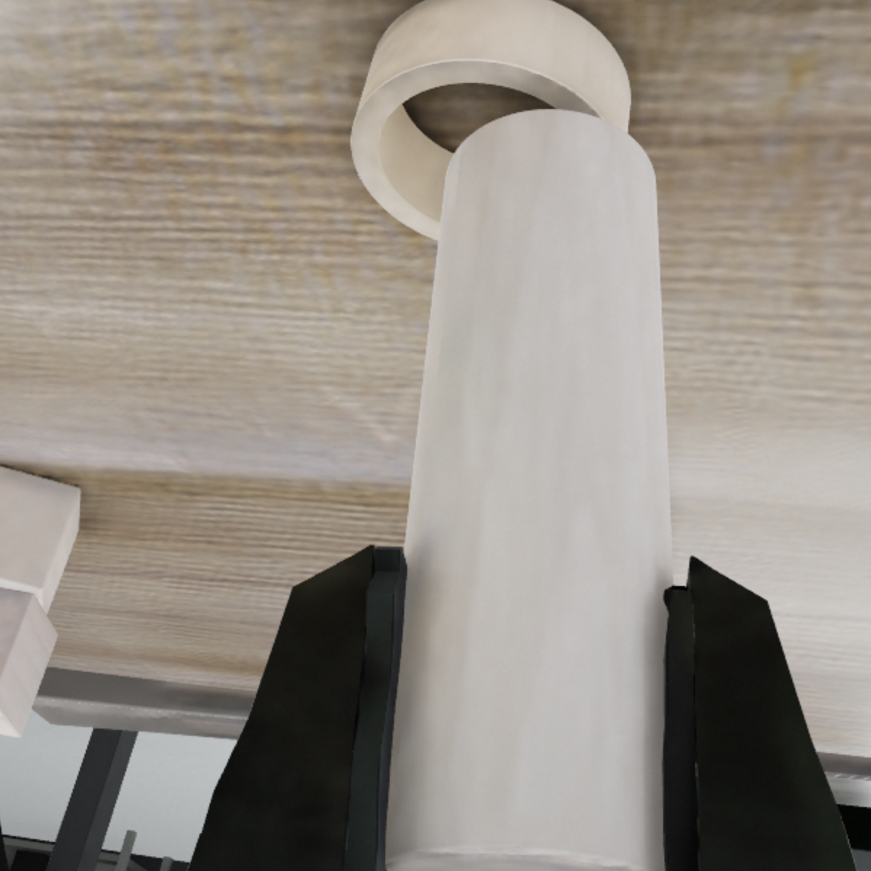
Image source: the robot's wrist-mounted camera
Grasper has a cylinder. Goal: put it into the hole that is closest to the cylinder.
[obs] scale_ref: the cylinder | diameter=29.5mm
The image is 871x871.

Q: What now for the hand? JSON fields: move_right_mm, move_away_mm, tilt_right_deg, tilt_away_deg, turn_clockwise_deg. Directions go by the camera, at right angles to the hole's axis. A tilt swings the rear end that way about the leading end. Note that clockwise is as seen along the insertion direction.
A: {"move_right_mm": -9.8, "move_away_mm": 6.3, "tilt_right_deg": -5, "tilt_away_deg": 2, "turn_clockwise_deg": 0}
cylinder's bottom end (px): [549, 186]
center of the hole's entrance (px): [484, 166]
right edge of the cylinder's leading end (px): [653, 197]
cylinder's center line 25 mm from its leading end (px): [545, 325]
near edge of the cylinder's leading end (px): [565, 107]
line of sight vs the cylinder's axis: 45°
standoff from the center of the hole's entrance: 7.5 mm
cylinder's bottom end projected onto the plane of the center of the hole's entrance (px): [555, 148]
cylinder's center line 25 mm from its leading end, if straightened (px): [528, 328]
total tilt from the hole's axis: 5°
